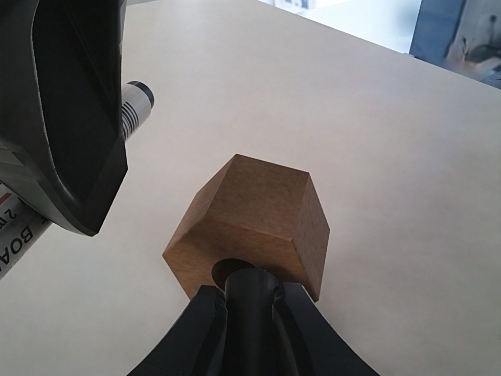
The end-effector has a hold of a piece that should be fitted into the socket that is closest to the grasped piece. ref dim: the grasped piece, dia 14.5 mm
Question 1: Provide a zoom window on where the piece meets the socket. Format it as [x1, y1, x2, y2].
[160, 126, 410, 376]
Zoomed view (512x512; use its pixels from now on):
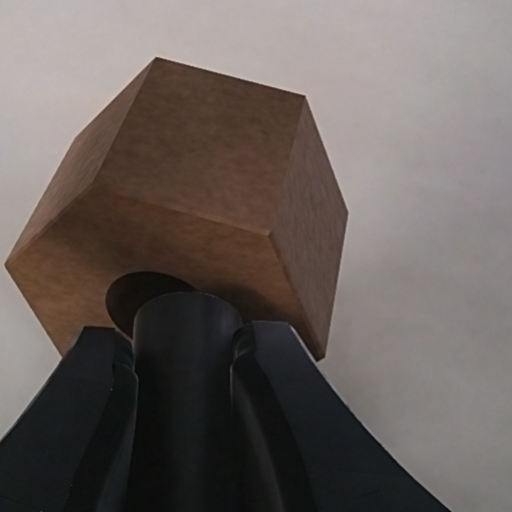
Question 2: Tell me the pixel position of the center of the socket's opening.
[160, 313]
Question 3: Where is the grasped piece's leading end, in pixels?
[188, 322]
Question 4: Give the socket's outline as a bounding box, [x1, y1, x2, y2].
[105, 271, 216, 352]
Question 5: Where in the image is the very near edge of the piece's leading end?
[200, 291]
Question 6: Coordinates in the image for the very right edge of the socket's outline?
[214, 332]
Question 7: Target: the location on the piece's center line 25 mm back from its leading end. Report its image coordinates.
[185, 507]
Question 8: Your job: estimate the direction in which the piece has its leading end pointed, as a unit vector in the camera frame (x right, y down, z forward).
[0.01, -0.70, 0.71]
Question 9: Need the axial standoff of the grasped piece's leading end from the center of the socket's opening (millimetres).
6 mm
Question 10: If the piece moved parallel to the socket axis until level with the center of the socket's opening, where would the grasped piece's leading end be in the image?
[198, 290]
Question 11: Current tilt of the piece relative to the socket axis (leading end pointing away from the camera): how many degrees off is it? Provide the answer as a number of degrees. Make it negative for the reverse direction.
-5
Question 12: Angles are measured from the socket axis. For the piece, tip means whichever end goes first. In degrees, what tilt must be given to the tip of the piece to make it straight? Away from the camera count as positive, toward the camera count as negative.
+5°
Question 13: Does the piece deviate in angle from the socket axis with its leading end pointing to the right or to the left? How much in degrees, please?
Left, 15°
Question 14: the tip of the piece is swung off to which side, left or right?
left
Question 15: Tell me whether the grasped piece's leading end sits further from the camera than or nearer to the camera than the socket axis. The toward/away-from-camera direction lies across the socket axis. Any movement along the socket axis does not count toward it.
Nearer
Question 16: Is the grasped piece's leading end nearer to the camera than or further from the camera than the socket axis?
Nearer
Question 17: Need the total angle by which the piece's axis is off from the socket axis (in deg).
15°
